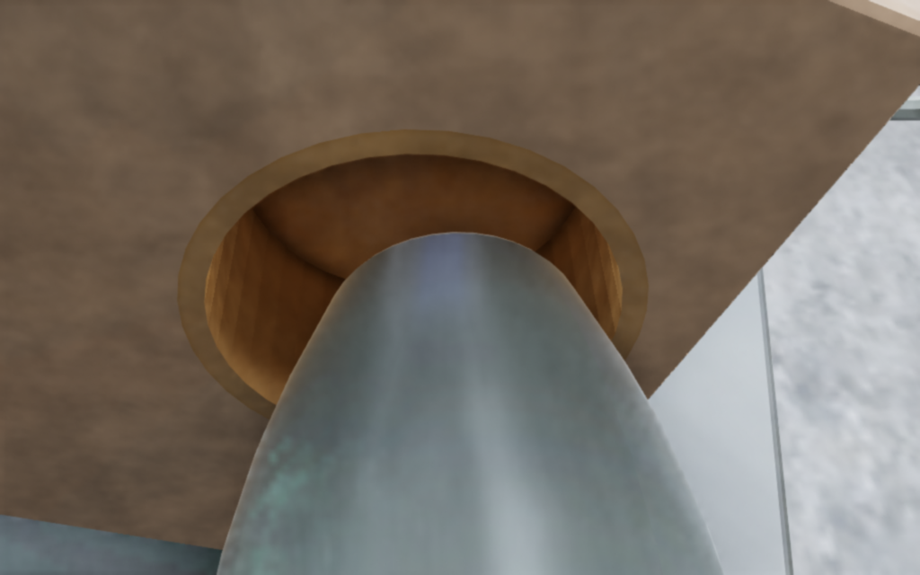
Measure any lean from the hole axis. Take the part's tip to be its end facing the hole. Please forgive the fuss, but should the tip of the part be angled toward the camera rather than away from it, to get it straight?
Yes
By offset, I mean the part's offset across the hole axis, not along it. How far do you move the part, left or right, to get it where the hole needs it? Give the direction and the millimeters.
4 mm left
